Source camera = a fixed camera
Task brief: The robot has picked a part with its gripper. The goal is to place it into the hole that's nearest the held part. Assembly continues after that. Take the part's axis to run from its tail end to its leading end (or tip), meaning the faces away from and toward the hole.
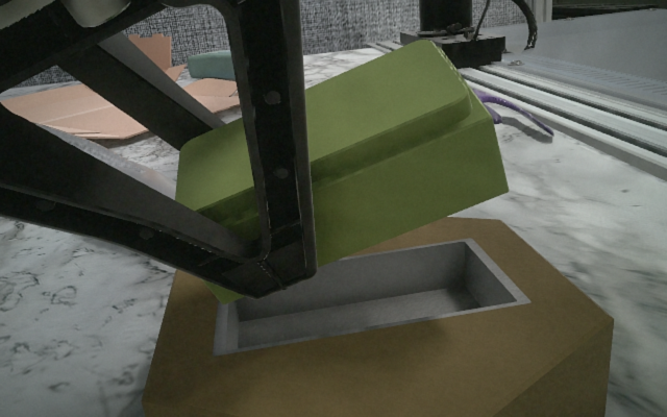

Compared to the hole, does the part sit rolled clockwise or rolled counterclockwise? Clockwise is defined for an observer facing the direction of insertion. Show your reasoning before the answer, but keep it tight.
Across its leading end, its midline runs from (222, 254) to (481, 148)
Matched to the hole, that would run from (222, 260) to (478, 144)
So it's rolled about 4° clockwise
So: clockwise

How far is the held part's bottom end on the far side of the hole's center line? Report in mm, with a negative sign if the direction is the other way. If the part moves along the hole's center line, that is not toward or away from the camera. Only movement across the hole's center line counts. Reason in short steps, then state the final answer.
Leading end at (348, 203), hole at (361, 288)
Gap along the axis ≈ 23.3 mm
Pushed straight in, it lands at (356, 293)
Its miss has a component of 4.5 px closer to the camera
Scale that way ≈ 2.08 px/mm
Offset = 4.5 / 2.08 = 2.2 mm
So: -2.2

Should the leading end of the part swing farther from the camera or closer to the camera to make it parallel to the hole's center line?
closer

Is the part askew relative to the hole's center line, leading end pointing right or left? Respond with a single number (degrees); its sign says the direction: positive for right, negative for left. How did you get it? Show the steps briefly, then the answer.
Leading end at (348, 203)
20 mm back along its center line: (314, 134)
If it were straight, that would be at (339, 115)
The difference has a component of 26.4 px left
At about 4.82 px/mm, that's 26.4 / 4.82 = 5.5 mm
Its tail end leans asin(5.5 / 20) = 16° that way, so its leading end points right
So: 16

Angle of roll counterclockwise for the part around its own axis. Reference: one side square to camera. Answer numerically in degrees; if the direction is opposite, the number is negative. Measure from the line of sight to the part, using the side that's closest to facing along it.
-7

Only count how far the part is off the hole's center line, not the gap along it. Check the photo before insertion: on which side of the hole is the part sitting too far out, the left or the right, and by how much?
The left, 1.1 mm

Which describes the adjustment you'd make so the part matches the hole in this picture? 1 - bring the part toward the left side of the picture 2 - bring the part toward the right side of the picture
2

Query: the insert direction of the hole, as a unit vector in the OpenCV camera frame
[0.10, 0.93, 0.36]

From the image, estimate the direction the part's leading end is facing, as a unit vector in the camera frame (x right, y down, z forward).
[0.36, 0.69, 0.63]
